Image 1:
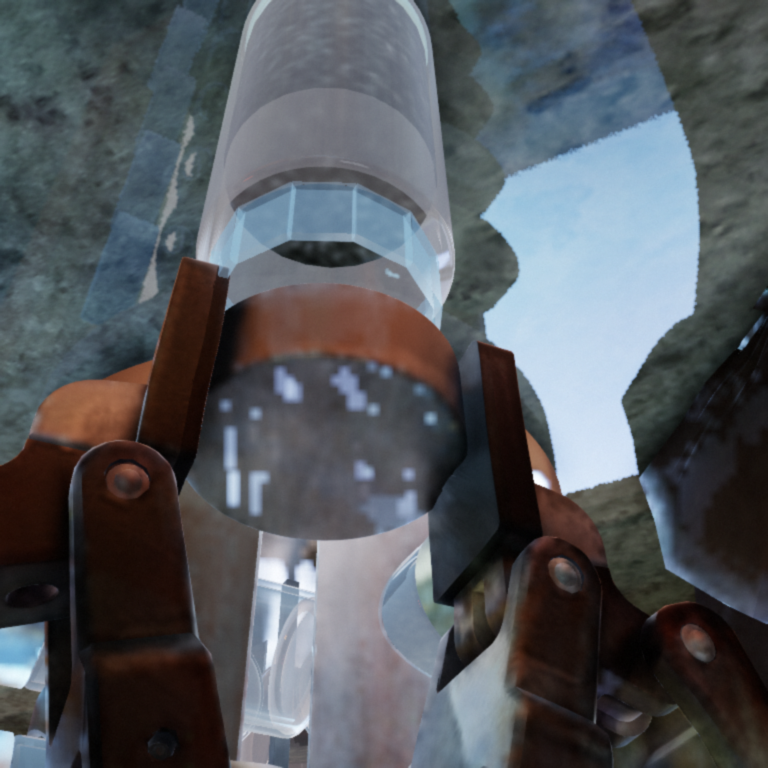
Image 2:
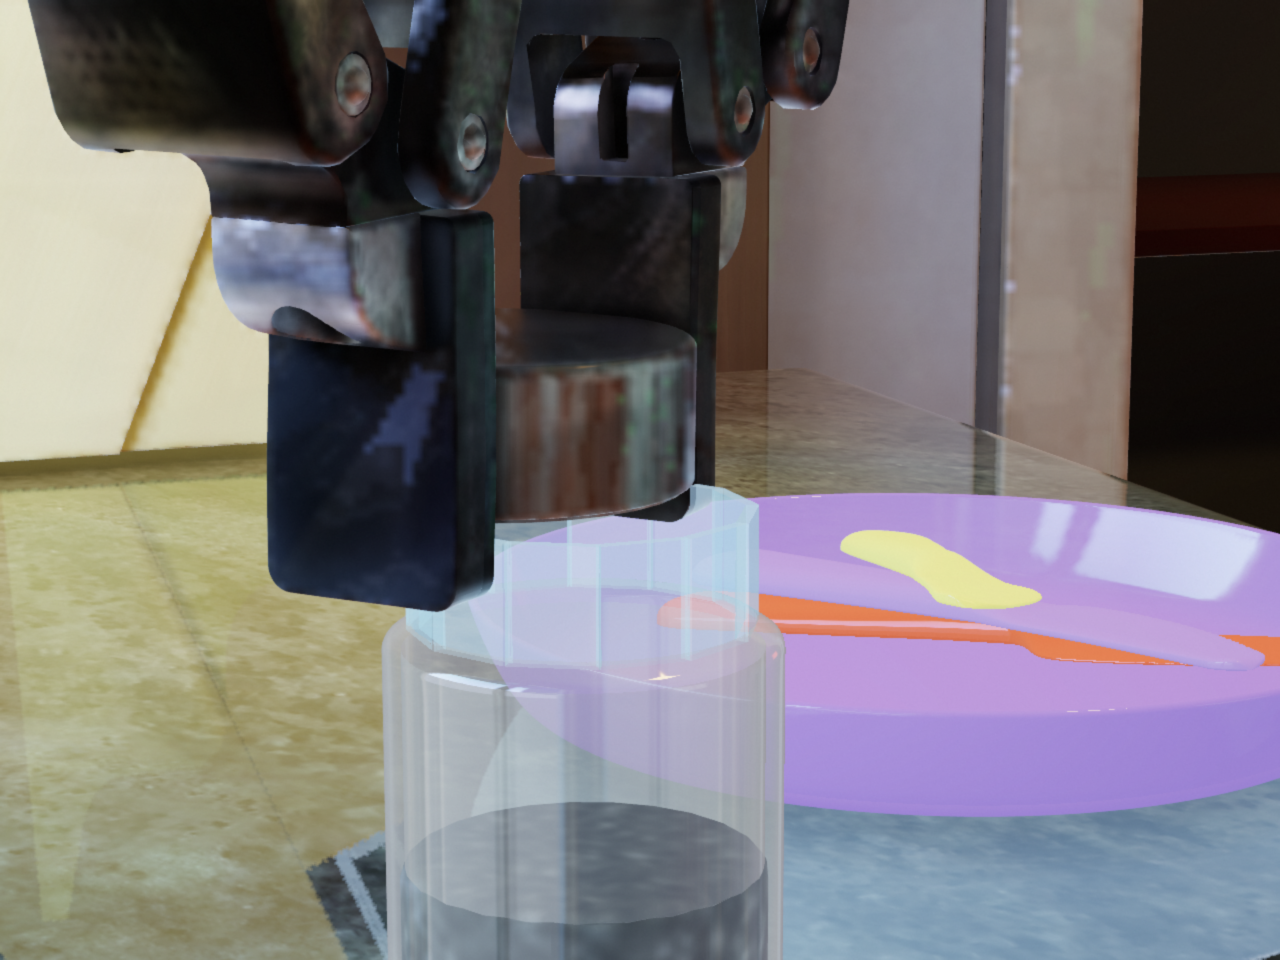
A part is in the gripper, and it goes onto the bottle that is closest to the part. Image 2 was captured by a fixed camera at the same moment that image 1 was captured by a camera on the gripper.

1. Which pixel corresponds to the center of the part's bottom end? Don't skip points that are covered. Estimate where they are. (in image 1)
(325, 385)
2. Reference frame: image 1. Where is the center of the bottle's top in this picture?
(323, 328)
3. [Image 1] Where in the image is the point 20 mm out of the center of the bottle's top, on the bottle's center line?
(318, 427)
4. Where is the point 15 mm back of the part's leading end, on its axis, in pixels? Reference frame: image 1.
(322, 458)
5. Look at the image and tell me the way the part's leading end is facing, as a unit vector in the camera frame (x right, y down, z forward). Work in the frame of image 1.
[-0.02, -0.72, 0.70]
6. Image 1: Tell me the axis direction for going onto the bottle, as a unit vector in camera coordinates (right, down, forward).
[-0.01, -0.73, 0.69]
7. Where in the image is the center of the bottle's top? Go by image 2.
(582, 508)
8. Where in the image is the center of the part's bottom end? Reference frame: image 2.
(489, 481)
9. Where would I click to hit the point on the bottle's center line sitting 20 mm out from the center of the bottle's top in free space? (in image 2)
(581, 318)
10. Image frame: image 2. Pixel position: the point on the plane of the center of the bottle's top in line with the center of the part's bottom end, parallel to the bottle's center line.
(489, 506)
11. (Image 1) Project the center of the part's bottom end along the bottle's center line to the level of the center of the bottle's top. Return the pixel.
(326, 372)
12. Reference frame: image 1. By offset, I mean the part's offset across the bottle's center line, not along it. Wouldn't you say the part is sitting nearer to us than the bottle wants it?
No
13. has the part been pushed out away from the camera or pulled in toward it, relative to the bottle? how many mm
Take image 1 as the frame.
pushed out away from the camera, 10 mm
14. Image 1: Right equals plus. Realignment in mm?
-1 mm
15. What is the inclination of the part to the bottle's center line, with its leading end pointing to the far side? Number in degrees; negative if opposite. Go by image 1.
+1
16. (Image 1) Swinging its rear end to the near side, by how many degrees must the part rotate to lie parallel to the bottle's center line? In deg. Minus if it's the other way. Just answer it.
-1
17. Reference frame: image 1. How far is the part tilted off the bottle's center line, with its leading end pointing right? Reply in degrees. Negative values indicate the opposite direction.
0
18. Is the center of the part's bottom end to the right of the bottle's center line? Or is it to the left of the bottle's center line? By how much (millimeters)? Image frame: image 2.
Left, 10 mm
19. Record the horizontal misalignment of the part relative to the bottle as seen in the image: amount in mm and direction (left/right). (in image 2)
10 mm left
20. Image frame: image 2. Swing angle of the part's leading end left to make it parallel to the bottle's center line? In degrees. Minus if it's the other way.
-1
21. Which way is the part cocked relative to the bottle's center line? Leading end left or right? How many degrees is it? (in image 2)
Left, 1 deg
